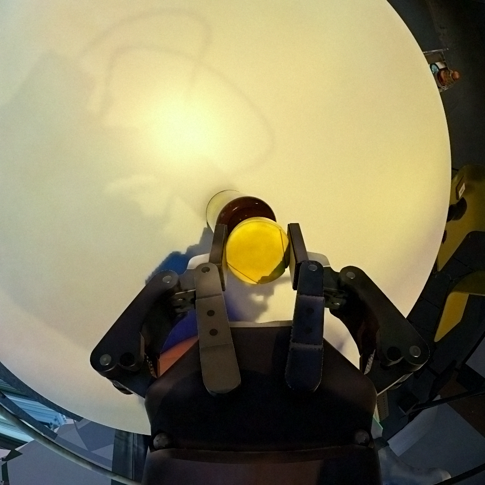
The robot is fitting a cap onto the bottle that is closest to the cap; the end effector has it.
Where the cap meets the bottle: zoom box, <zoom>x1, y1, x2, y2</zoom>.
<zoom>210, 190, 310, 290</zoom>
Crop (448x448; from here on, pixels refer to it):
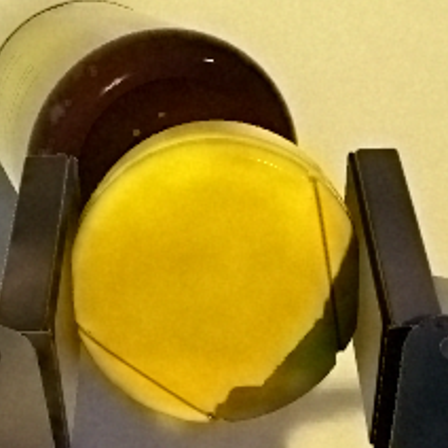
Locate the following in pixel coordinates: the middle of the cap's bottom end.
(216, 255)
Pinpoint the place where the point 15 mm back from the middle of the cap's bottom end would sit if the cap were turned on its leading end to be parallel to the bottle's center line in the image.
(249, 287)
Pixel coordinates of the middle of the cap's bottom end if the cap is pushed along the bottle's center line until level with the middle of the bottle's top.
(195, 235)
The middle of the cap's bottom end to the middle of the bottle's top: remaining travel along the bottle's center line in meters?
0.0105 m
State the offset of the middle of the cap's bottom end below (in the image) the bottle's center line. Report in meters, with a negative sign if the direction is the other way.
0.0044
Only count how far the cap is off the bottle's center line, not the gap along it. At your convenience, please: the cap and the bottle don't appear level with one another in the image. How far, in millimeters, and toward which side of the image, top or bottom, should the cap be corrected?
Toward the top, 4.4 mm
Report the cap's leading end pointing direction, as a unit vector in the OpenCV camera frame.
[0.06, -0.28, 0.96]
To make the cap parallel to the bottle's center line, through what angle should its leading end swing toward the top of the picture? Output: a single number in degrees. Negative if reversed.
0
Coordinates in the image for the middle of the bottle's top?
(209, 206)
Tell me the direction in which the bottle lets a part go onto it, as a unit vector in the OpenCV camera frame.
[-0.24, -0.27, 0.93]
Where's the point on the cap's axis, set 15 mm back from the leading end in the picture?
(215, 289)
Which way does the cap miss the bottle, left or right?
left
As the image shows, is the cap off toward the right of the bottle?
No
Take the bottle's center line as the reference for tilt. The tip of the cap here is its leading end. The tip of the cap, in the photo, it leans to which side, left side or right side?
right
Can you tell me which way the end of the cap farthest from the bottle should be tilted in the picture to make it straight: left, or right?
Right
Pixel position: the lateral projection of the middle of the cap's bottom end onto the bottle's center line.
(230, 224)
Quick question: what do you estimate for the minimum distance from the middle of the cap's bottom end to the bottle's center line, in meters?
0.0049 m
